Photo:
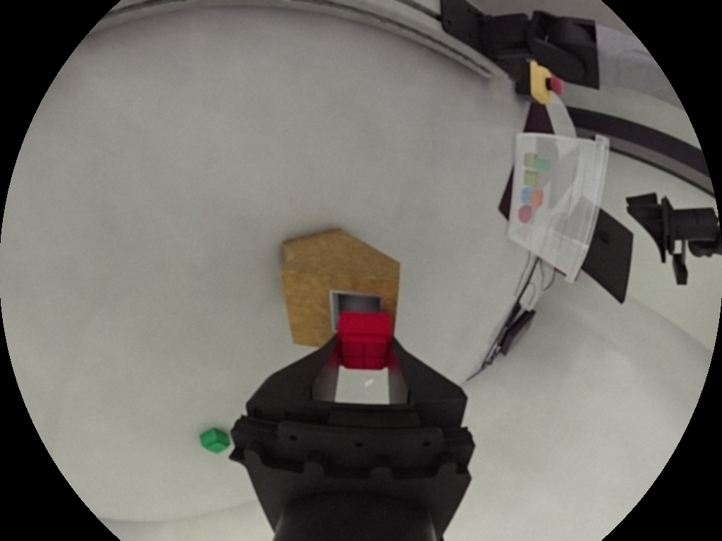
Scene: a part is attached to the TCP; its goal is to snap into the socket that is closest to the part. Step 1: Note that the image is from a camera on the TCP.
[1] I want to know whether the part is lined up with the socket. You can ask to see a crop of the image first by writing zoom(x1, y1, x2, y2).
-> zoom(280, 280, 400, 400)
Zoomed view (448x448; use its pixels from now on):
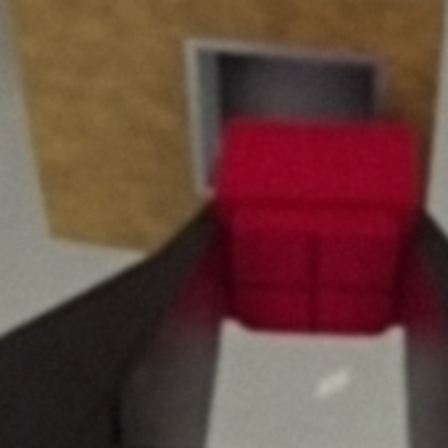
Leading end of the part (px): (319, 190)
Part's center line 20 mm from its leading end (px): (314, 270)
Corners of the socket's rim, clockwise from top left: (195, 47), (375, 63), (368, 205), (204, 187)
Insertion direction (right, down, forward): [0.16, -0.42, 0.89]
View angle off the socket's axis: 37 degrees
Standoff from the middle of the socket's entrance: 9.5 mm
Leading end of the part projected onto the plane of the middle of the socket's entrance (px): (327, 159)
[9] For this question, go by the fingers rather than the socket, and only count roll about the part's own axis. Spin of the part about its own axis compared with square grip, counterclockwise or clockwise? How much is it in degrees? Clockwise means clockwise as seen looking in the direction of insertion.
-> 0 degrees
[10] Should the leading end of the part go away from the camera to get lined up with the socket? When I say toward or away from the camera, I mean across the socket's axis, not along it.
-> No
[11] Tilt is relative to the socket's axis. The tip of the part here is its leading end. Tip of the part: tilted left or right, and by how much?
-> Left by 6°
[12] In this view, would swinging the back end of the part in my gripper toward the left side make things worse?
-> No
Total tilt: 7 degrees
